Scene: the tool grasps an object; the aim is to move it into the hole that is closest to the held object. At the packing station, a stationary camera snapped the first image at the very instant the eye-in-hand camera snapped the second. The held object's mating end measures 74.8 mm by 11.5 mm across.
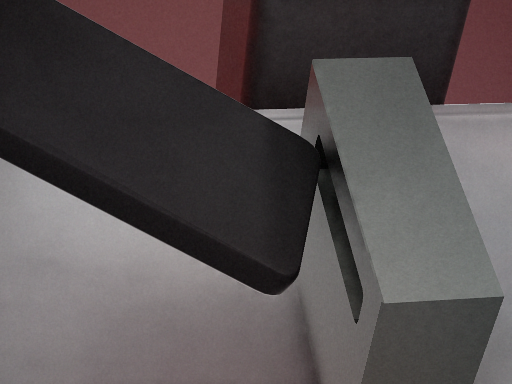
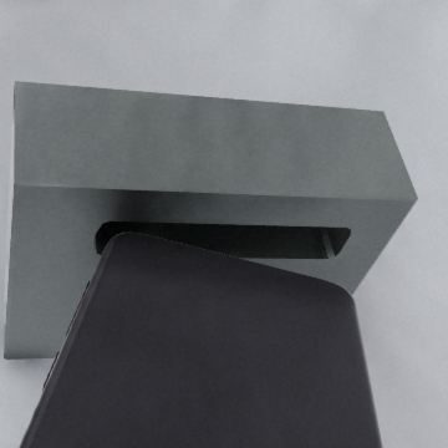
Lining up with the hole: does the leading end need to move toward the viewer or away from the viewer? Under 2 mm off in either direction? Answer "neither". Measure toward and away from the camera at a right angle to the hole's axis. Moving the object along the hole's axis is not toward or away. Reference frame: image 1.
neither
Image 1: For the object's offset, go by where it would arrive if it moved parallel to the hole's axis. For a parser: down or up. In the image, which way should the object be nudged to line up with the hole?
down
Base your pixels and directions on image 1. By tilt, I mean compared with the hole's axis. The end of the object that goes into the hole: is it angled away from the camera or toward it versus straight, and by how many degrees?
Away from the camera, 5.7°
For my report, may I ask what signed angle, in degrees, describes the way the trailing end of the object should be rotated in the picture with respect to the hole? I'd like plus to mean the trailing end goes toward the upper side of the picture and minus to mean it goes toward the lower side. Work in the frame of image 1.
-29.6°
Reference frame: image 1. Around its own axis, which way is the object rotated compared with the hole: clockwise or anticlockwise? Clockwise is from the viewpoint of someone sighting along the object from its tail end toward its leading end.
clockwise
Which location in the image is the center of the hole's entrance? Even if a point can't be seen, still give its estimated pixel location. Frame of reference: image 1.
(336, 223)
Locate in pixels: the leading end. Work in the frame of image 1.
(305, 223)
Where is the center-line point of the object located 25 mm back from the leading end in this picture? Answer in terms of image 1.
(244, 190)
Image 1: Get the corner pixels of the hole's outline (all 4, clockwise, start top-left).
(317, 129), (364, 294), (356, 328), (312, 163)
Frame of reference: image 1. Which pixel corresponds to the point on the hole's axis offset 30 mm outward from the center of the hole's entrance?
(252, 227)
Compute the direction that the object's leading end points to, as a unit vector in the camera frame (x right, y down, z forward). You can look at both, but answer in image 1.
[0.86, 0.46, 0.22]
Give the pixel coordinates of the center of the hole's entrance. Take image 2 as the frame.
(226, 241)
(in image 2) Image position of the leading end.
(231, 269)
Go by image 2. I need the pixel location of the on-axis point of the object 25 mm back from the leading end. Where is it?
(226, 314)
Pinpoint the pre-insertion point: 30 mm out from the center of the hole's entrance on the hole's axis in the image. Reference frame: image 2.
(243, 326)
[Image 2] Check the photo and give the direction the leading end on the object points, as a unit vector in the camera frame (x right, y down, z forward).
[0.02, -0.43, 0.90]
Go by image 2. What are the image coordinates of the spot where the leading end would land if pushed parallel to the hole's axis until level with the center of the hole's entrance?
(225, 240)
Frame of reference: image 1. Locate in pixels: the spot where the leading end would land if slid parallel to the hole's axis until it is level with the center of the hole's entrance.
(336, 221)
